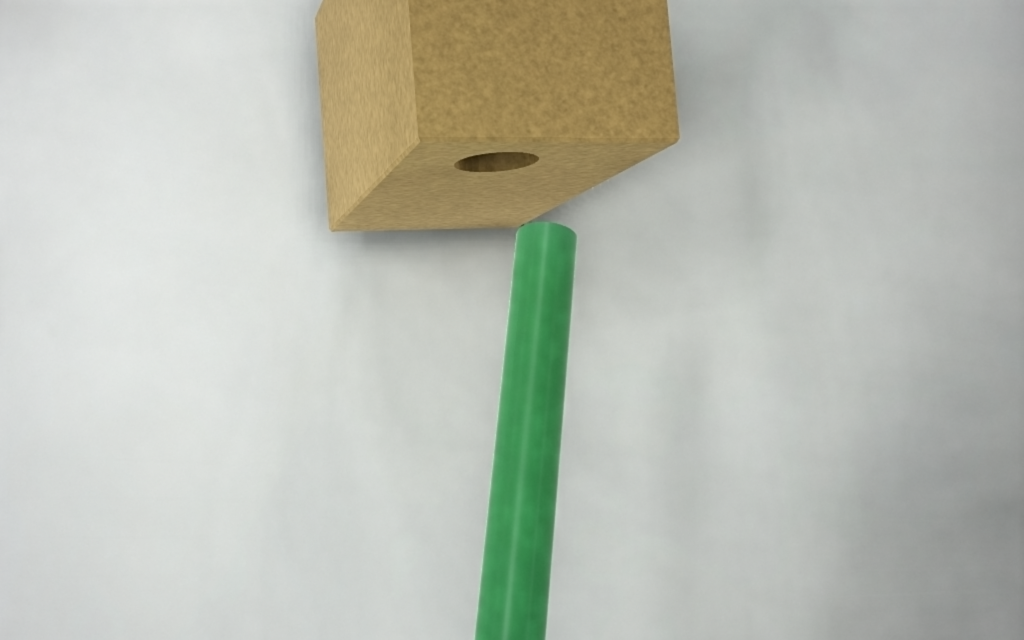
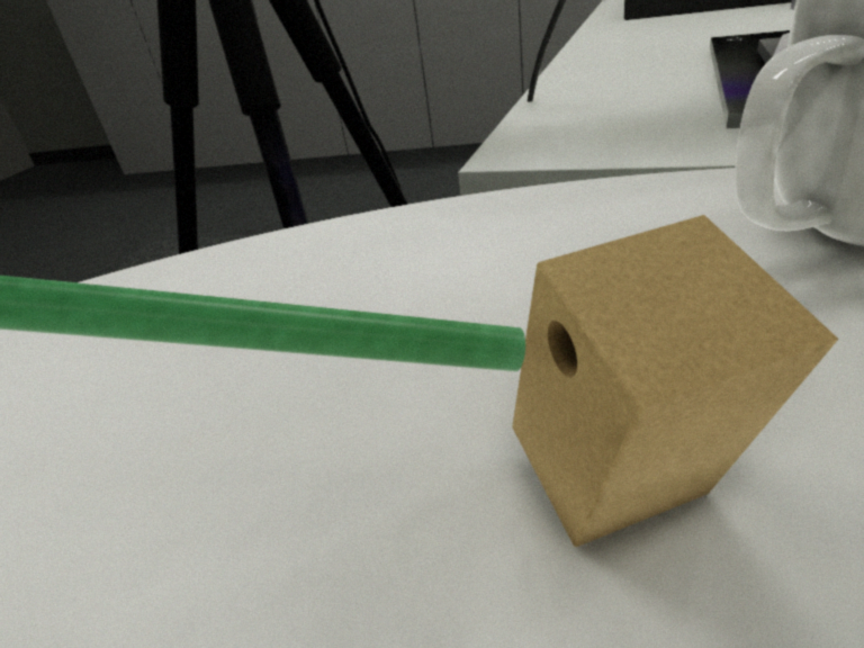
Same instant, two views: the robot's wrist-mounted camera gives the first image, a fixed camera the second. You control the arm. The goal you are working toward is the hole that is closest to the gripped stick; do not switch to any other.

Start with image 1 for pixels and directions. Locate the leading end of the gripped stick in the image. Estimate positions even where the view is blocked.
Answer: (547, 236)

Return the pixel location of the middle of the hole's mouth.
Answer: (496, 162)

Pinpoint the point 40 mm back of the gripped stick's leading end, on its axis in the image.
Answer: (517, 542)

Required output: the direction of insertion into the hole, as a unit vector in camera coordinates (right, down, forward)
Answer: [-0.08, -0.99, 0.07]

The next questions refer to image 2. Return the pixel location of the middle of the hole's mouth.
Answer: (561, 349)

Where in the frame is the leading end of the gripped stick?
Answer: (517, 349)

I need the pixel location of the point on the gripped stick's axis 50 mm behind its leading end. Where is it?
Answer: (225, 324)

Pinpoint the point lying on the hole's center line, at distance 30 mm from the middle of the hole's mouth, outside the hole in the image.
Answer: (420, 394)

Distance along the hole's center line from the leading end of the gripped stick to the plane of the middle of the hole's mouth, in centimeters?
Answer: 1.20 cm

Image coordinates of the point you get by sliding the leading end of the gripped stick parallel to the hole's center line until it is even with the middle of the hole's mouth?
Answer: (576, 330)

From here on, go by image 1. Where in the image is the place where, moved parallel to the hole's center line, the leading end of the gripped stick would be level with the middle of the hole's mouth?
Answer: (539, 146)

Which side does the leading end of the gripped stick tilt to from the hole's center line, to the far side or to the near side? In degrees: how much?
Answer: far side, 19.4 degrees

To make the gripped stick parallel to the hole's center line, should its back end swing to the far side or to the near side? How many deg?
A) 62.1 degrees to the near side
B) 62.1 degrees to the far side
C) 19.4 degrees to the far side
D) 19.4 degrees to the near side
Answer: C

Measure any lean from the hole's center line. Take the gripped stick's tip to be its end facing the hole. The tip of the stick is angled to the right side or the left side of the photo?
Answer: It is angled to the right side.

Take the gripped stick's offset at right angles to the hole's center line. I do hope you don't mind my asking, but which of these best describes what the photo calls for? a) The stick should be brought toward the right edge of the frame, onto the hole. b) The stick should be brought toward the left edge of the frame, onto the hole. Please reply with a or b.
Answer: b

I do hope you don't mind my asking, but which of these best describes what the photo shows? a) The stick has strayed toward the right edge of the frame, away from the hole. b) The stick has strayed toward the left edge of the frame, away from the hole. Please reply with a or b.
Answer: a

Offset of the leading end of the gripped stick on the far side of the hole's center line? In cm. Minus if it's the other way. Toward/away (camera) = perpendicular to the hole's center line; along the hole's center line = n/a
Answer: -0.75

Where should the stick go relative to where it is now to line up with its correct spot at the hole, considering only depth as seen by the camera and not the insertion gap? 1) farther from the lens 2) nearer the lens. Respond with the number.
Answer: 1
